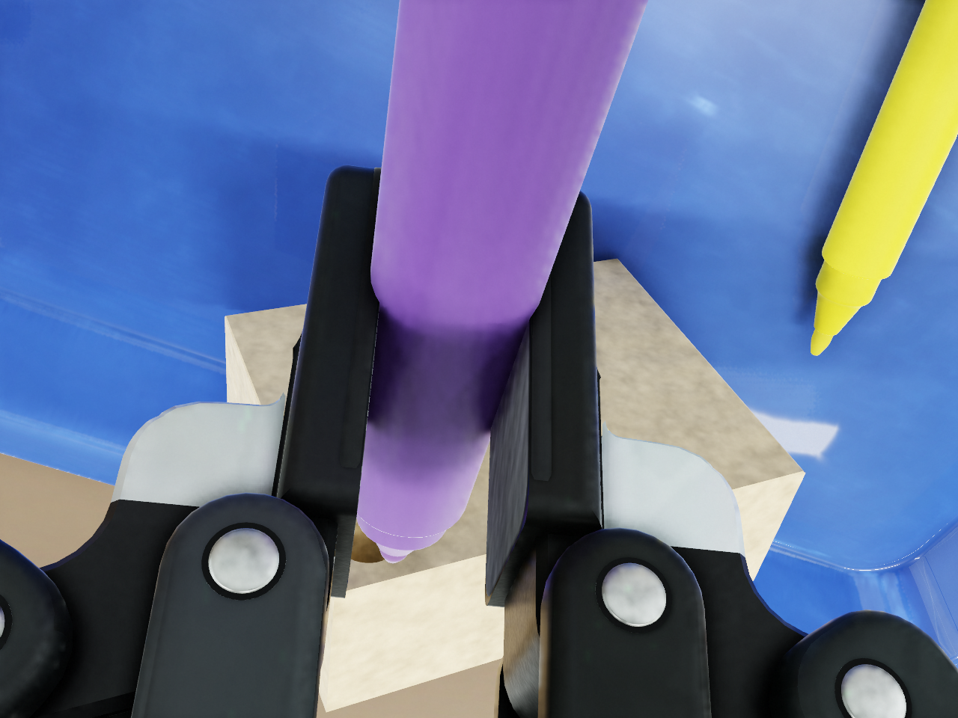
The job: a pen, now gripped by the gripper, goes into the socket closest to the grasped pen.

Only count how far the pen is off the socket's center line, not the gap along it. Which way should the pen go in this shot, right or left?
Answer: It should go left.

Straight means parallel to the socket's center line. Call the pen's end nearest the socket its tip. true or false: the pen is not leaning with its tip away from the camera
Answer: false

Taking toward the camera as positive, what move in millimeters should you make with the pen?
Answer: -6.5 mm

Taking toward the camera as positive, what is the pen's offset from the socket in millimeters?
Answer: 6.5 mm

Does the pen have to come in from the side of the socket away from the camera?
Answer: No
